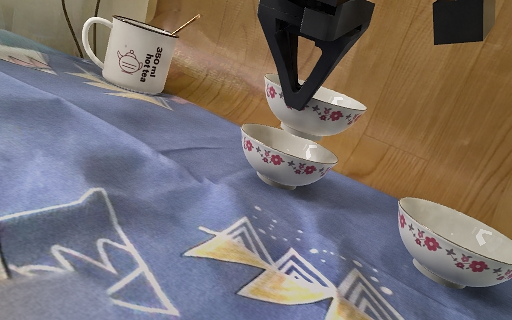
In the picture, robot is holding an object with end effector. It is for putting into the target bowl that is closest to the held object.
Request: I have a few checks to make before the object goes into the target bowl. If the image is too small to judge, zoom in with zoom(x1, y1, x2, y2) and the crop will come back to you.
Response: zoom(190, 10, 380, 200)
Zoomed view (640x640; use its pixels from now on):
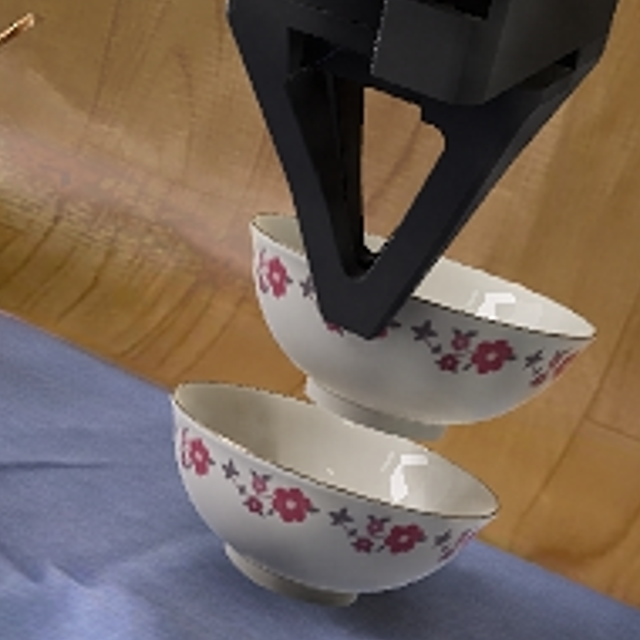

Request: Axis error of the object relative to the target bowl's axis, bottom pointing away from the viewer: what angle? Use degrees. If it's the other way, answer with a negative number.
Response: 3

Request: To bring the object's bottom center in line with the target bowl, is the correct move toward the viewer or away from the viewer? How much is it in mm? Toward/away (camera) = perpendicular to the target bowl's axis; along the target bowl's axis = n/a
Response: Hard to tell from this view: somewhere between 12.0 mm toward and 6.0 mm away. I'd look again from closer, or from another side.
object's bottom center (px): [374, 411]
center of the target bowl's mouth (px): [336, 445]
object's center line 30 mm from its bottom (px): [413, 302]
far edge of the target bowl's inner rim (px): [348, 416]
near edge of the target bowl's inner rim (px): [321, 481]
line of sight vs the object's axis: 77 deg
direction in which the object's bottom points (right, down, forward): [-0.29, 0.90, 0.32]
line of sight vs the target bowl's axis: 78 deg
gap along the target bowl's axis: 12.2 mm
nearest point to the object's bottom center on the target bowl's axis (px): [352, 402]
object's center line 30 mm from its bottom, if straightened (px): [415, 302]
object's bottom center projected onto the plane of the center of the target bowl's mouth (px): [358, 454]
